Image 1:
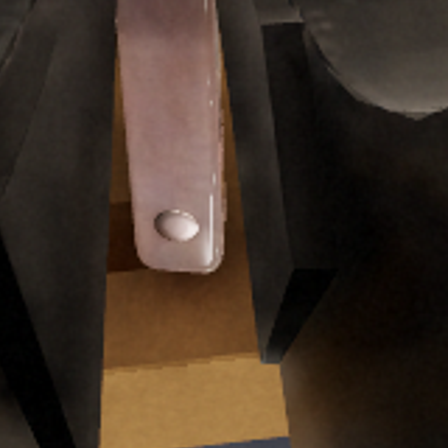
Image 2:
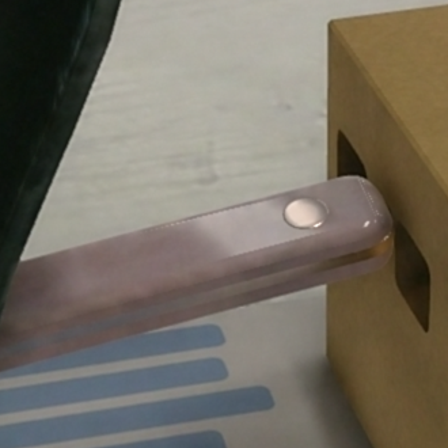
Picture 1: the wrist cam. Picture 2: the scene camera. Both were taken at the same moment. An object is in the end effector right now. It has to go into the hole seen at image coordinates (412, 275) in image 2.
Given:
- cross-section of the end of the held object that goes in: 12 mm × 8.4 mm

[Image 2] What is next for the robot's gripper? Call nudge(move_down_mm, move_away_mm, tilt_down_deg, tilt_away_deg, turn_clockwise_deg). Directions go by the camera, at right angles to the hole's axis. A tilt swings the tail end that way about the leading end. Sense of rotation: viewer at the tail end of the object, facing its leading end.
nudge(8.1, -4.8, -6, -6, -11)
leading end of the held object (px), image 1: [182, 257]
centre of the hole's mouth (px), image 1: [121, 236]
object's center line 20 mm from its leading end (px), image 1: [176, 151]
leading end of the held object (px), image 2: [390, 215]
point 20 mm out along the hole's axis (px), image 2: [261, 299]
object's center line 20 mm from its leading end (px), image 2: [242, 254]
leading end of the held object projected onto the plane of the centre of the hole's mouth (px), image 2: [392, 215]
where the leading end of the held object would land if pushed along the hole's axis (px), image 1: [183, 258]
